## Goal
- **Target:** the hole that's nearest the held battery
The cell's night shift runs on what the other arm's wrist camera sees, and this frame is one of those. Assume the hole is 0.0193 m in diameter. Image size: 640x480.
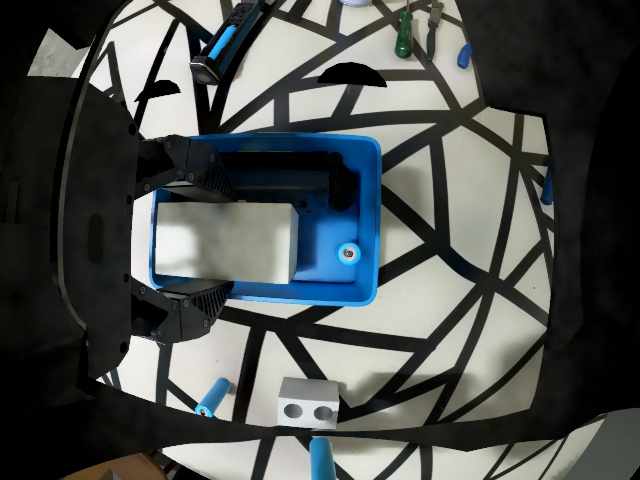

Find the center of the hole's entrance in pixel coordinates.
(323, 413)

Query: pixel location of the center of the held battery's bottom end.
(320, 444)

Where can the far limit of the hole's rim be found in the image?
(323, 420)

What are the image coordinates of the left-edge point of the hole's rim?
(313, 413)

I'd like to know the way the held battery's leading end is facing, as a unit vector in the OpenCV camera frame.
[-0.06, 0.01, 1.00]

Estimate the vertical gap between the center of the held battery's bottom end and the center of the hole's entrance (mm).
48.6 mm

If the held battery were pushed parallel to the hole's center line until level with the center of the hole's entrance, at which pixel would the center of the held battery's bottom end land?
(320, 413)

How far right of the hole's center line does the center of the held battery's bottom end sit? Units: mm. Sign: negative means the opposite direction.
-2.8

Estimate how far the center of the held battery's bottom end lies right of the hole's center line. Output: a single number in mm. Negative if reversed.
-2.8

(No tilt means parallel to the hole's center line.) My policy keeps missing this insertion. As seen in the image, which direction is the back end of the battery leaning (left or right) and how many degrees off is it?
Right, 3 degrees

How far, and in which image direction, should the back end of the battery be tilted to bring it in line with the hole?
3° to the left
